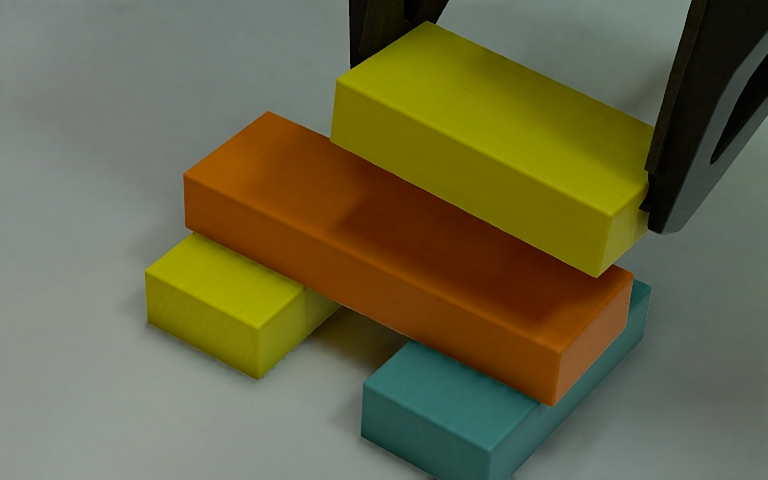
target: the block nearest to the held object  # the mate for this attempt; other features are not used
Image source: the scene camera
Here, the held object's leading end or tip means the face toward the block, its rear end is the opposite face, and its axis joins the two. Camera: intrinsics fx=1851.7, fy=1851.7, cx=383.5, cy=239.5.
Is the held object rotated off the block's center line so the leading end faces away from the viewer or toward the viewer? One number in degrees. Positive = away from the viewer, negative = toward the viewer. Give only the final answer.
-1

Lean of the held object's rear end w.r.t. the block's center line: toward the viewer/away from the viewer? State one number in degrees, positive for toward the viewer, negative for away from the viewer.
-1

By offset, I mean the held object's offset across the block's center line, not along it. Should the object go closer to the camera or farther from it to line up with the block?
Farther

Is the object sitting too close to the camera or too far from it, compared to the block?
Too close

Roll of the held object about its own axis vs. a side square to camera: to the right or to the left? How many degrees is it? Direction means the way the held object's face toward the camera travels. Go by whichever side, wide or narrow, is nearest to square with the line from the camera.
left, 27°

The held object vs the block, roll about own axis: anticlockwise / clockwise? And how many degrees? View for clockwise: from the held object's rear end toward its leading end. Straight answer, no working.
clockwise, 1°

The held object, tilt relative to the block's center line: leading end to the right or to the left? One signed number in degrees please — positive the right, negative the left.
-4

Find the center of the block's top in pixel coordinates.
x=402, y=221

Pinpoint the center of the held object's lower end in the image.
x=501, y=174

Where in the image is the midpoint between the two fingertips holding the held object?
x=512, y=146

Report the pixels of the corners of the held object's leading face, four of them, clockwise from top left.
x=328, y=141, x=417, y=80, x=676, y=206, x=596, y=280

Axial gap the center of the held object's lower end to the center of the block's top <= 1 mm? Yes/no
no

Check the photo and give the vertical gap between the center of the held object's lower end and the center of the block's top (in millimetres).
20 mm

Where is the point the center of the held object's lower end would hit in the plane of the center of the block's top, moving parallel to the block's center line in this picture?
x=493, y=256
